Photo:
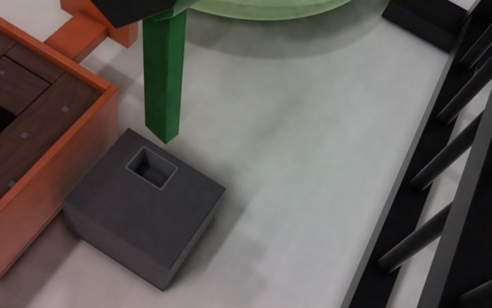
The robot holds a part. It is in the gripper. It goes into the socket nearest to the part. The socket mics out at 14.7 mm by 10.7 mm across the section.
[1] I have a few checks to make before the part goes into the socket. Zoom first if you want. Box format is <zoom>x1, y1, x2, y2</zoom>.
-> <zoom>50, 70, 240, 260</zoom>
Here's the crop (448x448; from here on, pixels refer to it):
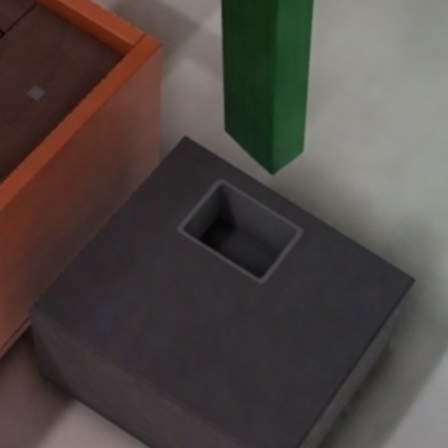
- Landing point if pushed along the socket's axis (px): (251, 237)
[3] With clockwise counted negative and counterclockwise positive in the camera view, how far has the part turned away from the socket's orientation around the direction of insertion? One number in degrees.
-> -13°
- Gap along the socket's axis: 23 mm
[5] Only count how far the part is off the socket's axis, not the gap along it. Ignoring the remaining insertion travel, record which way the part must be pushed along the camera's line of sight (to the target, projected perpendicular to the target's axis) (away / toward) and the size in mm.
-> Away, 1 mm
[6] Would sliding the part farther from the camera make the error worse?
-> No
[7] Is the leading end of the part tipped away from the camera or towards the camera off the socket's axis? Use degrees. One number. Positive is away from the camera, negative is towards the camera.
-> -1
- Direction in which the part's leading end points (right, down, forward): [-0.14, 0.53, 0.84]
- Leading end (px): (263, 159)
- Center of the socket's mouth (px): (240, 230)
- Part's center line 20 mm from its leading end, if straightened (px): (276, 77)
